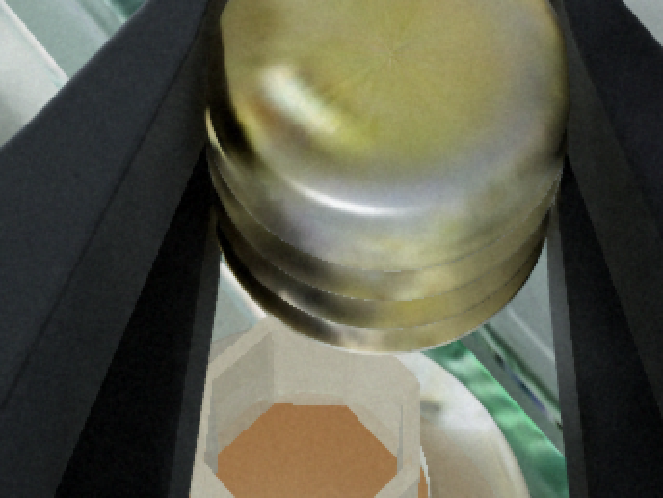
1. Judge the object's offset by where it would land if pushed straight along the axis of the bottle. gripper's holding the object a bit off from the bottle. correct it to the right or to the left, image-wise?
to the left

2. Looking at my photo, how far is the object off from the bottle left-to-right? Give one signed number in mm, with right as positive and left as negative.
+5 mm

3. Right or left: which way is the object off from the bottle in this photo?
It's off to the right.

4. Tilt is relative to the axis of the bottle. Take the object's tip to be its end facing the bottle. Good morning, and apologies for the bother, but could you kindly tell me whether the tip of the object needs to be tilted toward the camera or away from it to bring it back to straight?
Toward

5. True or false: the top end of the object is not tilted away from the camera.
True

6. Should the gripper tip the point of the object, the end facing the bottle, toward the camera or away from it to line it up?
Toward the camera

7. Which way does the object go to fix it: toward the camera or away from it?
Toward the camera, 6 mm.
